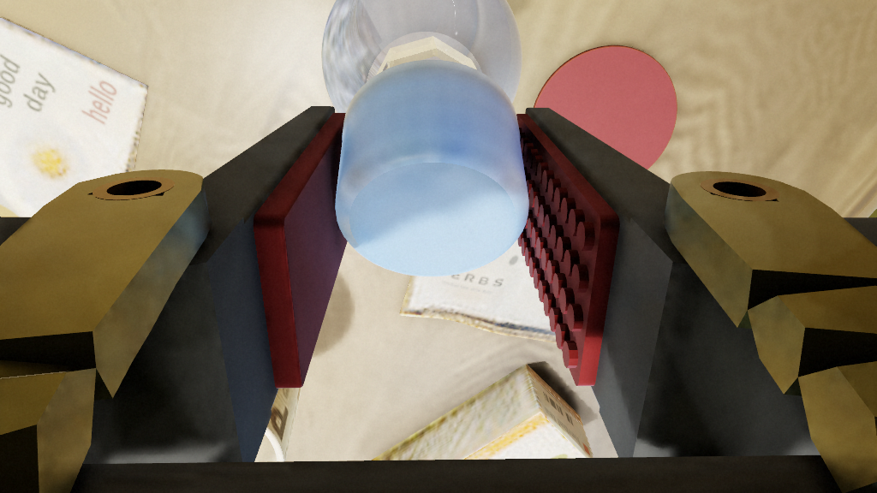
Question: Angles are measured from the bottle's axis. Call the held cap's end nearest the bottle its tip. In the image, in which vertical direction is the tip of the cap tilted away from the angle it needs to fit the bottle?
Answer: Up
